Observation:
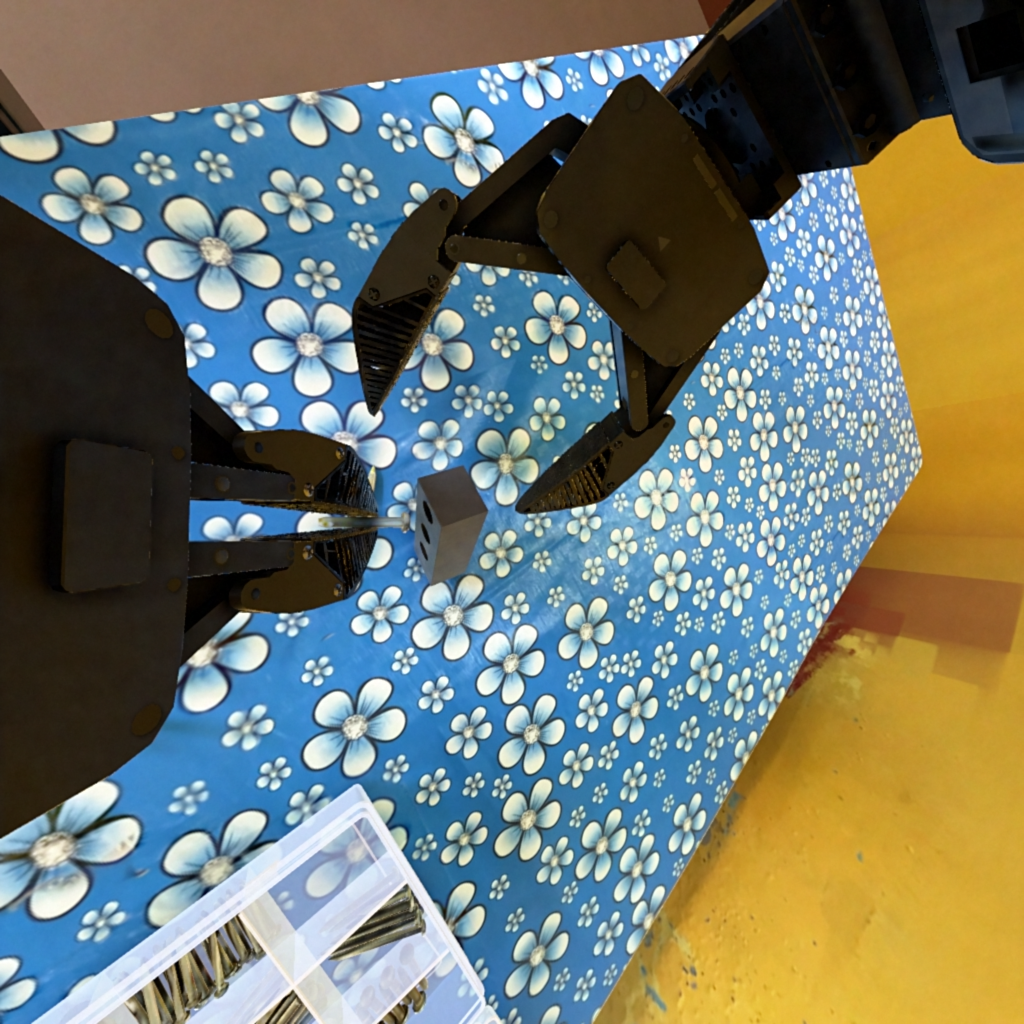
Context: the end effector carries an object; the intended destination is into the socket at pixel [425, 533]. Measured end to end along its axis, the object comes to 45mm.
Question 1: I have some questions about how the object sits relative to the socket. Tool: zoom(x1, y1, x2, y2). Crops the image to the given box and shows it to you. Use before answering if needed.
zoom(300, 430, 460, 590)
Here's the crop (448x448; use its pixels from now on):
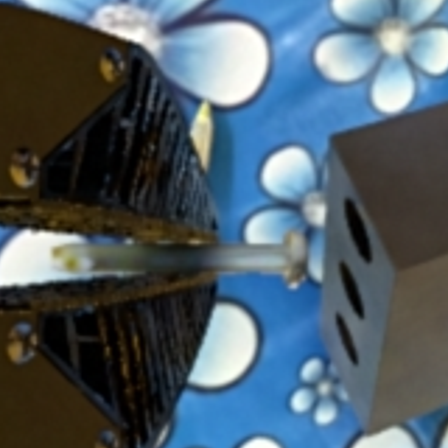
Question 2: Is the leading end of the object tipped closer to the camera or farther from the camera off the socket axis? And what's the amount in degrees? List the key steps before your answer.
If it were straight, the object would be seen about 80° from end-on
It's seen about 74° from end-on
Its rear end leans 80 - 74 = 6° closer to the camera, so its leading end points farther from the camera
Answer: 6° farther
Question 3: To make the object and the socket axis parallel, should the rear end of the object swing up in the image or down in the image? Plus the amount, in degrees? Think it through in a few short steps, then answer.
Leading end at [305, 257]
30 mm back along its center line: [143, 258]
If it were straight, that would be at [150, 309]
The difference has a component of 50.3 px up in the image
At about 5.39 px/mm, that's 50.3 / 5.39 = 9.3 mm
Its rear end leans asin(9.3 / 30) = 18° that way, so its leading end points down in the image
Answer: 18° down
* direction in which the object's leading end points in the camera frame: [0.85, 0.01, 0.52]
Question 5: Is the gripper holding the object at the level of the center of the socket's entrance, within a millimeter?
no
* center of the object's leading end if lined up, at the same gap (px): [321, 300]
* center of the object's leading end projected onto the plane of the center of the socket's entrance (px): [335, 247]
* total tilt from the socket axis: 19°
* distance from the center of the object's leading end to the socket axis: 9.2 mm
